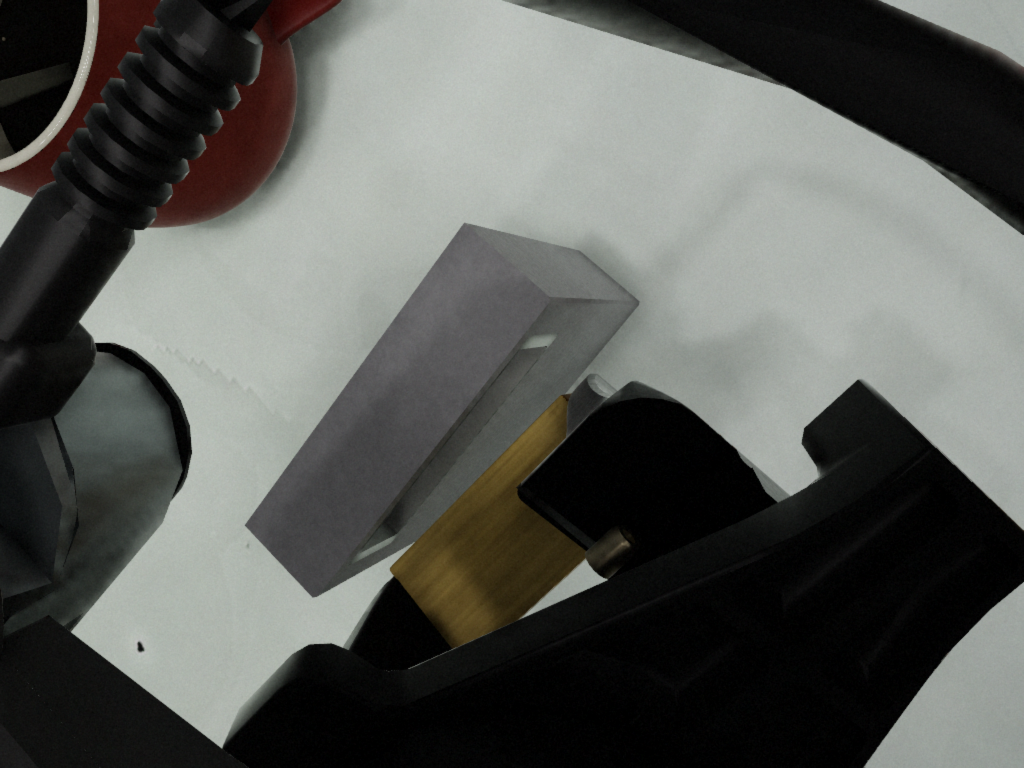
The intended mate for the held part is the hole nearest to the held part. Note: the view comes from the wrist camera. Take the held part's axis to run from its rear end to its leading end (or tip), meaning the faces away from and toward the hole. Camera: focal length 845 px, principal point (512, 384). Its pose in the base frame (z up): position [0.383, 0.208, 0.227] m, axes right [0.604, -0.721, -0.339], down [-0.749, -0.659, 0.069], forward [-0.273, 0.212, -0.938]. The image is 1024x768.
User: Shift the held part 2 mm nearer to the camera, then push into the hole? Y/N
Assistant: No. That move goes the wrong way. Tilt the held part's rear end 5° toward the top of the picture, pivoting on its leading end. Shift the held part 2 mm further from the camera. Then slide it straight in.

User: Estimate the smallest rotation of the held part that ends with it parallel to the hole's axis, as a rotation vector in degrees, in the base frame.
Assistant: [2, 0, 5]

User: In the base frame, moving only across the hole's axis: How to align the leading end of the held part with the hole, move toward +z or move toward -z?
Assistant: -z

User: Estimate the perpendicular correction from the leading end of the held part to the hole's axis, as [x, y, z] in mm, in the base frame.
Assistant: [-0.7, 0.0, -2.1]
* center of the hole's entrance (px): (453, 450)
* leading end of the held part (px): (483, 480)
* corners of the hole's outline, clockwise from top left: (520, 349), (548, 345), (396, 534), (358, 554)
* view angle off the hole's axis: 78°
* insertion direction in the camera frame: [-0.72, -0.66, 0.21]
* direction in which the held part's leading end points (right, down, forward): [-0.65, -0.72, 0.22]
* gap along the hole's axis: 10 mm
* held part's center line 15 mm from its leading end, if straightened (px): (532, 527)
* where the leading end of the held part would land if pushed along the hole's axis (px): (451, 449)
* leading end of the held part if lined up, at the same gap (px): (485, 480)
